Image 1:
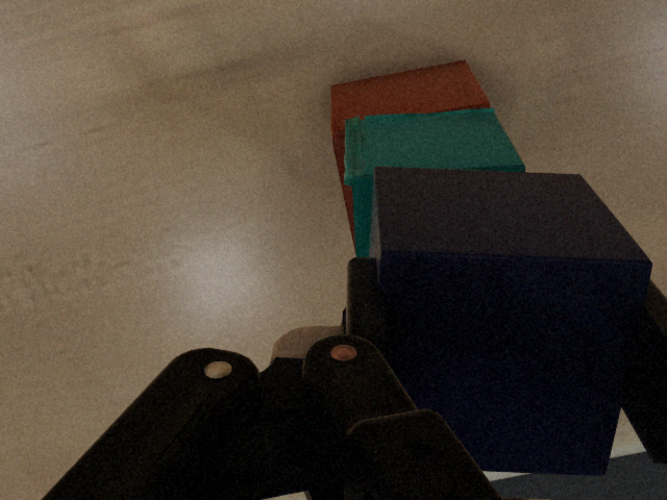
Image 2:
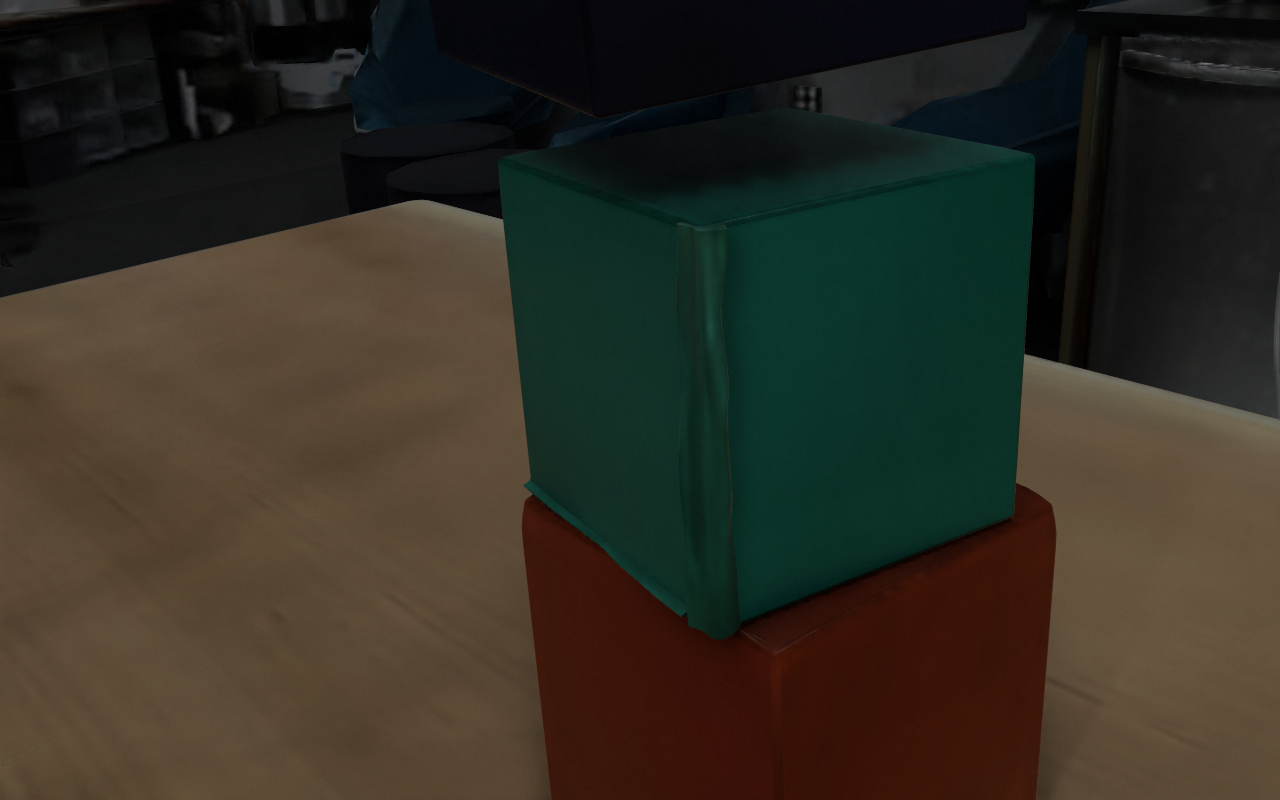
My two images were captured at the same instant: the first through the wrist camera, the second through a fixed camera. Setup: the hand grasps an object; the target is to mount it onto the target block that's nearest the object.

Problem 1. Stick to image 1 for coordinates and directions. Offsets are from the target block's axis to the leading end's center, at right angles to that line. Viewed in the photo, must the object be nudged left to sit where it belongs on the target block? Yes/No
Yes

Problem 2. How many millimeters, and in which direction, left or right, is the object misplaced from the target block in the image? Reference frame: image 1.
6.8 mm, right

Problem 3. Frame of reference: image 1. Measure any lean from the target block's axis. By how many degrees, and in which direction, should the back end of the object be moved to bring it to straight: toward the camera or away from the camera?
4°, away from the camera

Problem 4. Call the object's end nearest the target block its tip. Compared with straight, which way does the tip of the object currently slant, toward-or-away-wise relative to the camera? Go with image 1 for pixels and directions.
Away from the camera

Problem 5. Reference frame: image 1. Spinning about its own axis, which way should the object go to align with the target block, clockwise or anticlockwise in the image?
It should go anticlockwise.

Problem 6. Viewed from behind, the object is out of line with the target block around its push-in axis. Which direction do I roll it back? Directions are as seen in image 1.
Counterclockwise

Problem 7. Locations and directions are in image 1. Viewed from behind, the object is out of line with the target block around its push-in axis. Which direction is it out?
Clockwise
